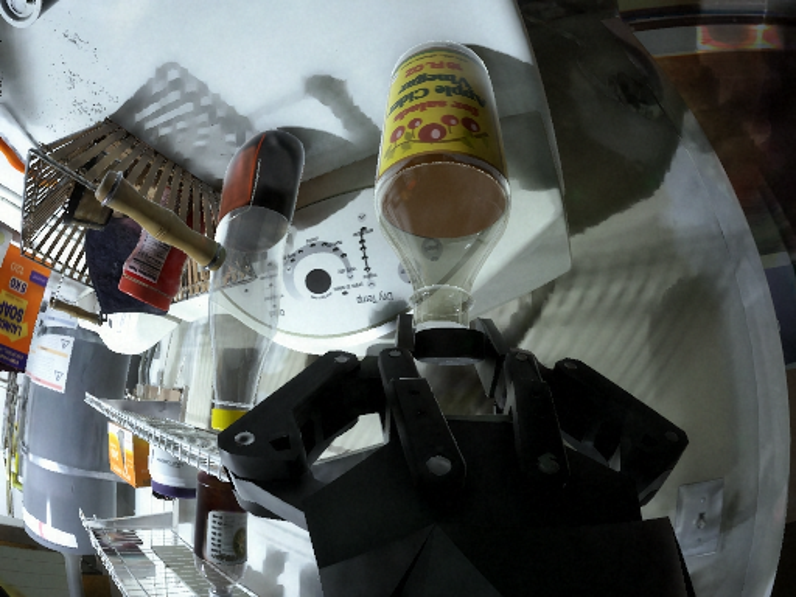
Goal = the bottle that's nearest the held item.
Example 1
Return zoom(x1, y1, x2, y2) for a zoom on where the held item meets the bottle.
zoom(360, 260, 520, 420)
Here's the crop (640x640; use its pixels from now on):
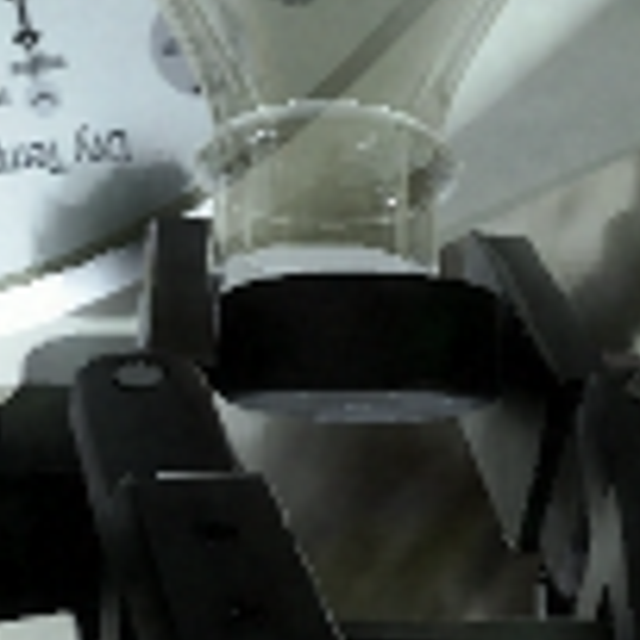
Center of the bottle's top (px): (324, 279)
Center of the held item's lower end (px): (360, 299)
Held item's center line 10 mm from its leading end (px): (359, 391)
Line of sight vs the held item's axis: 79°
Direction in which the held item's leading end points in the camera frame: [0.05, -0.95, 0.29]
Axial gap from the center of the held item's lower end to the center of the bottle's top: 1.5 mm
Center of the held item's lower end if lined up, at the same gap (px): (323, 293)
